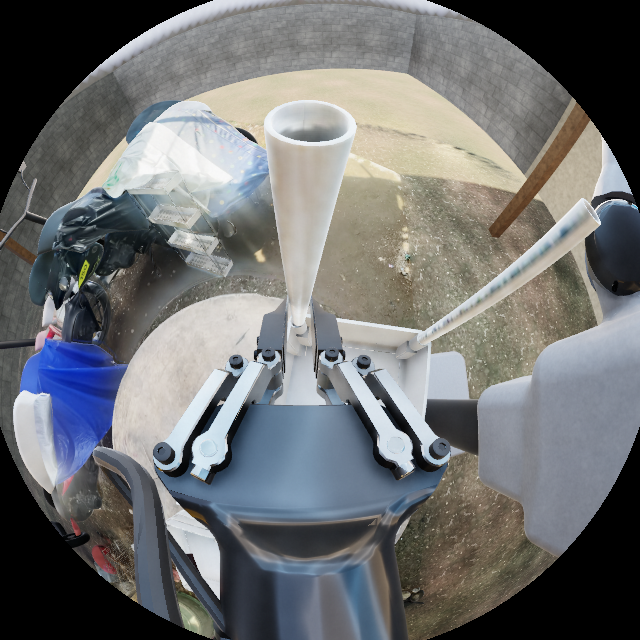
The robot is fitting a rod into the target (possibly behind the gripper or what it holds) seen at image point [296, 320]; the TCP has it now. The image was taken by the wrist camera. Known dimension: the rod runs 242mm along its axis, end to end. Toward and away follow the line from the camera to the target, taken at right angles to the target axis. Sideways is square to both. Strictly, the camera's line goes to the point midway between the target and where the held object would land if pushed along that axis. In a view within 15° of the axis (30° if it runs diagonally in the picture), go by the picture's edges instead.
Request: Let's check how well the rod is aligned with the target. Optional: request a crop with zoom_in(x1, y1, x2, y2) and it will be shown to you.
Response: zoom_in(260, 250, 360, 350)
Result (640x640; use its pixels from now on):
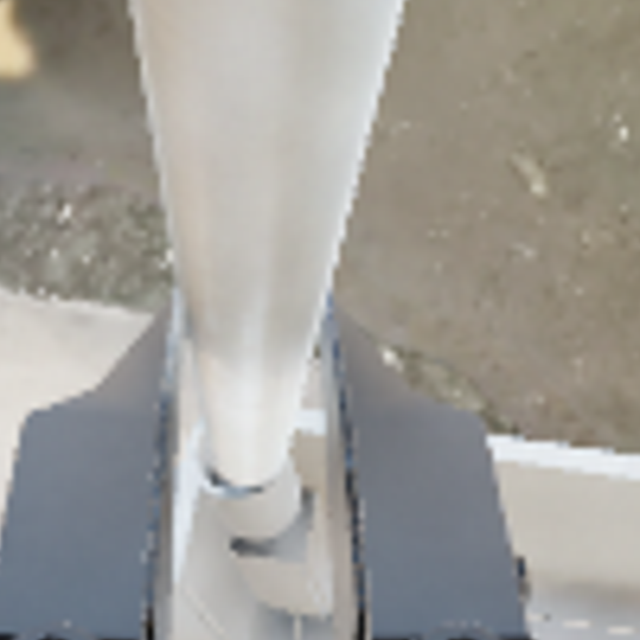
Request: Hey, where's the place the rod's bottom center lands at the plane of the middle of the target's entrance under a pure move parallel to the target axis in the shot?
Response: x=250, y=453
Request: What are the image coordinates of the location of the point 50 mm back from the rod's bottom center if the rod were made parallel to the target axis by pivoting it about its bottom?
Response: x=207, y=344
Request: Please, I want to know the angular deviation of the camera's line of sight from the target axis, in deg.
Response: 19 degrees
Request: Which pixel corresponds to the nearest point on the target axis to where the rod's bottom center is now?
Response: x=233, y=444
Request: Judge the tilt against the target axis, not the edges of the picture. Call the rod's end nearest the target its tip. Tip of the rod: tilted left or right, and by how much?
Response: Left by 3°
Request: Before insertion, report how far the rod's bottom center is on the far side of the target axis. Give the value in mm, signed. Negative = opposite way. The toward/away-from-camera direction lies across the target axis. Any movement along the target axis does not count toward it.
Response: -1
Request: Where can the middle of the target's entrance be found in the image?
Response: x=235, y=451
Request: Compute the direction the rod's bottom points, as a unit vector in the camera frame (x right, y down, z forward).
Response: [-0.09, 0.12, 0.99]
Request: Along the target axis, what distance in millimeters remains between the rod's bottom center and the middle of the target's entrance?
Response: Can't tell exactly at this size: about 0 to 19 mm. A closer look would settle it.
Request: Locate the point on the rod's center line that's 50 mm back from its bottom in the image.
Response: x=249, y=403
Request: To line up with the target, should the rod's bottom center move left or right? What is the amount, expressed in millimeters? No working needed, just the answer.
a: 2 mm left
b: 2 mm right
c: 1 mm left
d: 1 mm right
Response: a
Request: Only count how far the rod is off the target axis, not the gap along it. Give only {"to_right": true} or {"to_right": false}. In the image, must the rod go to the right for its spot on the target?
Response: {"to_right": false}
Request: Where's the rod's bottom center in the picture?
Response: x=247, y=447
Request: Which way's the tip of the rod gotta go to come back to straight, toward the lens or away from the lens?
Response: Toward
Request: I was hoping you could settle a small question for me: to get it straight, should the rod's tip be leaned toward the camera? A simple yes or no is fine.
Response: Yes
